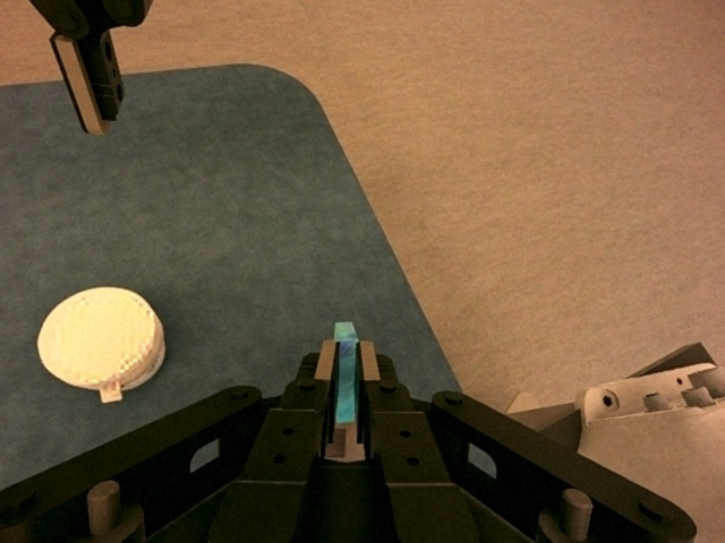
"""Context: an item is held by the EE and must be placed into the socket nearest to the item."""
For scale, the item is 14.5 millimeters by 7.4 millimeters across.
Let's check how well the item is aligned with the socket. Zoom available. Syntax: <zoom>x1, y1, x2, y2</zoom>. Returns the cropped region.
<zoom>220, 280, 410, 470</zoom>
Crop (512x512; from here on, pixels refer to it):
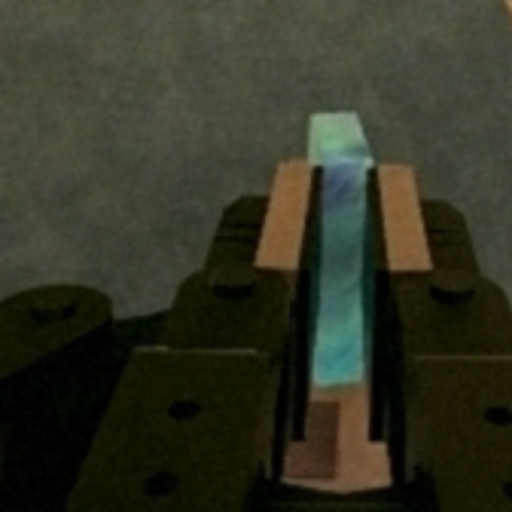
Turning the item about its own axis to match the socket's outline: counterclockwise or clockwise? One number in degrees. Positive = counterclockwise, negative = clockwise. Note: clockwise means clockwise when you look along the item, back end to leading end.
-10
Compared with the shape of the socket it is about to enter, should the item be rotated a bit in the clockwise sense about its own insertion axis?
Yes
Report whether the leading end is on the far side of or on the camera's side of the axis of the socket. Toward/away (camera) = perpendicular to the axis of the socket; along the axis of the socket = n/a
far side
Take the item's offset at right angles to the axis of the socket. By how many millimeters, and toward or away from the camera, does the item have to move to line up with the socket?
4.9 mm toward the camera.
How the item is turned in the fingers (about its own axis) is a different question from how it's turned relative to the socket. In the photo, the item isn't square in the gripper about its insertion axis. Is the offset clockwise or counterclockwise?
Counterclockwise
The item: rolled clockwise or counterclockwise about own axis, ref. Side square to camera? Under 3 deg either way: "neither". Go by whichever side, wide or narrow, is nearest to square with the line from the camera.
counterclockwise
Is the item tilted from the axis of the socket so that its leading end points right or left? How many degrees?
1 deg right
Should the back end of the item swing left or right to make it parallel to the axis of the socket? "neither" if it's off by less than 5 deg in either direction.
neither
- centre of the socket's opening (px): (313, 438)
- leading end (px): (331, 353)
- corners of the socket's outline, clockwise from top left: (288, 400), (340, 401), (340, 479), (283, 478)
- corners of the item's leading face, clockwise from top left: (302, 325), (345, 321), (361, 382), (316, 388)
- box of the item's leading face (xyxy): [302, 321, 361, 388]
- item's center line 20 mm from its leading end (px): (335, 255)
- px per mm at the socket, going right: 5.9
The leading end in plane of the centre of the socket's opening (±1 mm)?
no
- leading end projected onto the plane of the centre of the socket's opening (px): (326, 416)
